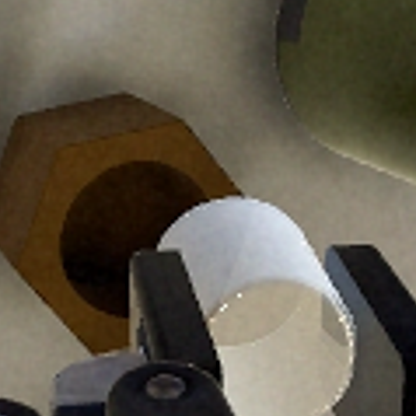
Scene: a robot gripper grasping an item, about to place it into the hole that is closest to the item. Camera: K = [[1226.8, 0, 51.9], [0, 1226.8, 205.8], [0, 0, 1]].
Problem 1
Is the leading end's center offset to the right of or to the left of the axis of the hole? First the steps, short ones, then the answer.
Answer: Leading end at [231, 275], hole at [138, 240]
Gap along the axis ≈ 25.2 mm
Pushed straight in, it lands at [173, 232]
Its miss has a component of 34.8 px to the right
Scale that way ≈ 5.59 px/mm
Offset = 34.8 / 5.59 = 6.2 mm
=> right
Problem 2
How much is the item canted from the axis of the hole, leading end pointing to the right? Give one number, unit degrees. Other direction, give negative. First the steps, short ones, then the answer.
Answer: Leading end at [231, 275]
30 mm back along its center line: [272, 353]
If it were straight, that would be at [322, 342]
The difference has a component of 47.0 px to the left
At about 7.22 px/mm, that's 47.0 / 7.22 = 6.5 mm
Its tail end leans asin(6.5 / 30) = 13° that way, so its leading end points to the right
=> +13
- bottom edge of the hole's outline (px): [137, 317]
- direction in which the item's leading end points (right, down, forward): [-0.04, -0.28, 0.96]
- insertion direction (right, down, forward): [-0.25, -0.23, 0.94]
